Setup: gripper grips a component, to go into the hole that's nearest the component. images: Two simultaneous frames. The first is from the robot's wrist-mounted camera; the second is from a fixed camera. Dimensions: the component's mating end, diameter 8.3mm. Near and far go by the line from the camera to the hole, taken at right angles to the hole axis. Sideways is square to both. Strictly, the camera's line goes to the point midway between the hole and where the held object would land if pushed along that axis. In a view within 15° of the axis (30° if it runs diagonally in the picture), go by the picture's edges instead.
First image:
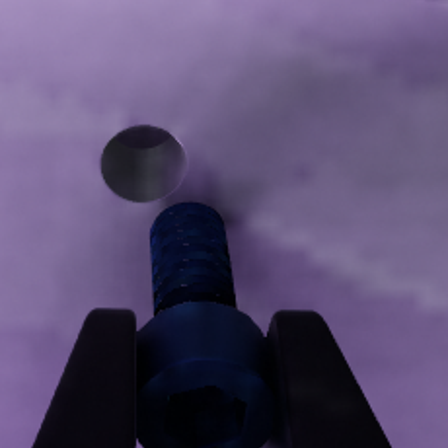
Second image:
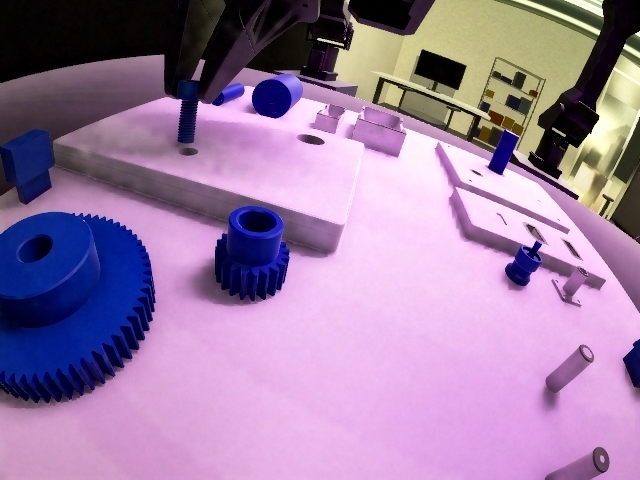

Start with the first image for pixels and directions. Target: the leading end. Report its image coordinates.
[187, 230]
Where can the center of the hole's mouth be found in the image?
[143, 165]
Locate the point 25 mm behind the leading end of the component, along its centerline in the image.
[200, 389]
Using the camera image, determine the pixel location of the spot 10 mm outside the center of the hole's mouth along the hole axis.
[145, 208]
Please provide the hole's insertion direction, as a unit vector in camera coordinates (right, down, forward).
[-0.09, -0.42, 0.90]
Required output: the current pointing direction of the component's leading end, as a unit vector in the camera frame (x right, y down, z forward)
[-0.08, -0.49, 0.87]
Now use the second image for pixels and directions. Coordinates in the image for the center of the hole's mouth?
[188, 151]
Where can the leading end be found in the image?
[185, 141]
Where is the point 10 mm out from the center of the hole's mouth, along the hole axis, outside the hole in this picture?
[189, 130]
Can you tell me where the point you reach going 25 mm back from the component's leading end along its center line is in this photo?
[191, 88]
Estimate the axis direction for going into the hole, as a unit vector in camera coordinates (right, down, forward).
[-0.23, 0.79, 0.57]
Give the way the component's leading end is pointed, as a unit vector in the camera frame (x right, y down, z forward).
[-0.24, 0.83, 0.51]
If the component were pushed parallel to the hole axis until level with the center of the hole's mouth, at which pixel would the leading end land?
[185, 144]
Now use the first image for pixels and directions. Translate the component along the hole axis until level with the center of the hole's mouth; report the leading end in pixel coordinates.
[186, 223]
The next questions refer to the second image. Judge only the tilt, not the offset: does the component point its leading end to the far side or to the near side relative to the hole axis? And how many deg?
Near side, 4°
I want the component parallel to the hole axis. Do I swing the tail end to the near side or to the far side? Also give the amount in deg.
Near side, 4°
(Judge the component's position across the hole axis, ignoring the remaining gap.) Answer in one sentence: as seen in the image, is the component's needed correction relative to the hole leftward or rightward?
Its needed correction is rightward.
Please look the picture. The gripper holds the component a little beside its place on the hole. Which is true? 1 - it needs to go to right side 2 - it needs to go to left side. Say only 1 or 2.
1
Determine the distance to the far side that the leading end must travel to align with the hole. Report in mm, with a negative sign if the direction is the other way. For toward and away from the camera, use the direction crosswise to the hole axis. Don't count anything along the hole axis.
-8.5
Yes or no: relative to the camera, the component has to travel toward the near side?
Yes
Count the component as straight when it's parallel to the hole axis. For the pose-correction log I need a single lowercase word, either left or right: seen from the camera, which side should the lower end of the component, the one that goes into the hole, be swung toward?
right
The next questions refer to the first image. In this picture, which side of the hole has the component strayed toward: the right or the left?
It has strayed toward the right.
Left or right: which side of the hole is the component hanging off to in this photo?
right
